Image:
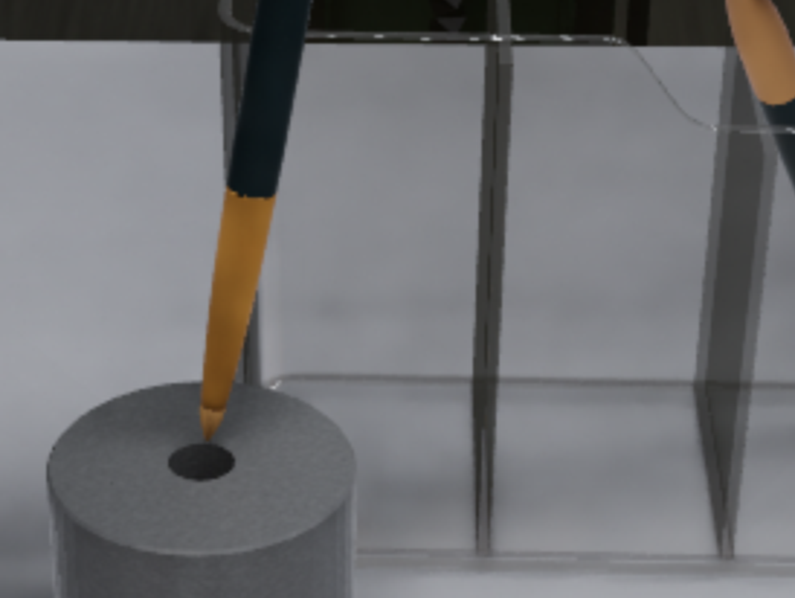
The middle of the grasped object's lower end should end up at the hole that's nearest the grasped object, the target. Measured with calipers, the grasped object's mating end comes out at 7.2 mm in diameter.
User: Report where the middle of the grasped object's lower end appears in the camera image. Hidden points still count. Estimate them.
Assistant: (206, 441)
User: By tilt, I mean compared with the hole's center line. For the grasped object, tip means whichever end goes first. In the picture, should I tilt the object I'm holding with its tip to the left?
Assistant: No
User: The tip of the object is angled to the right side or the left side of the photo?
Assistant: It is angled to the left side.
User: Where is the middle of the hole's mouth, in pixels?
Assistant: (201, 462)
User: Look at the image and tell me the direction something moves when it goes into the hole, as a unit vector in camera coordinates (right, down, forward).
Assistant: [0.00, 0.82, 0.57]
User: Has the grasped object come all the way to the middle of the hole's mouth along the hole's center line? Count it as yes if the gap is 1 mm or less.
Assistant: yes
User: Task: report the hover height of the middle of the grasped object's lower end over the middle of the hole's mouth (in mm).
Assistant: 0.3 mm
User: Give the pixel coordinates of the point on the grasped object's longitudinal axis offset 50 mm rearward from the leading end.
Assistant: (260, 138)
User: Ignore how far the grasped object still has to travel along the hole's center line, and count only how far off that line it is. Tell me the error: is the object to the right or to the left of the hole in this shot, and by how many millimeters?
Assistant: To the right, 0.9 millimeters
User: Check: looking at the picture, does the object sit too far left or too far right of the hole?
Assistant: Too far right
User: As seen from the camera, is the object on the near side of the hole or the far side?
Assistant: far
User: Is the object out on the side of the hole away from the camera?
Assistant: Yes
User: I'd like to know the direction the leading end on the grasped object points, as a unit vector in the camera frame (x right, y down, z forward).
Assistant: [-0.18, 0.86, 0.48]
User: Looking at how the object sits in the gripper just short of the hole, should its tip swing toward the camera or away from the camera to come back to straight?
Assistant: Its tip should swing 5° away from the camera.
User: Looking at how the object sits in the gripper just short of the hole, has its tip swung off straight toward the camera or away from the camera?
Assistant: Its tip has swung 5° toward the camera.
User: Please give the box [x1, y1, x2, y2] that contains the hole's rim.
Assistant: [167, 443, 234, 480]
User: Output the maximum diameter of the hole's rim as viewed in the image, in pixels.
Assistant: 67 px
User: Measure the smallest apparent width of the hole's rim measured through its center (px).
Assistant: 37 px
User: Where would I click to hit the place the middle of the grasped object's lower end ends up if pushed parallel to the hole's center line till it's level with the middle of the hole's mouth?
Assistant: (206, 443)
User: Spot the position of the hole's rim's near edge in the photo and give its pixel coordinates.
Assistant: (201, 480)
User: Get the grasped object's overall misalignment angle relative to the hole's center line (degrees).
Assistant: 11°
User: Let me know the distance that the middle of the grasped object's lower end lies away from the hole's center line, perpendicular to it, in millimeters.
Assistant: 5.0 mm
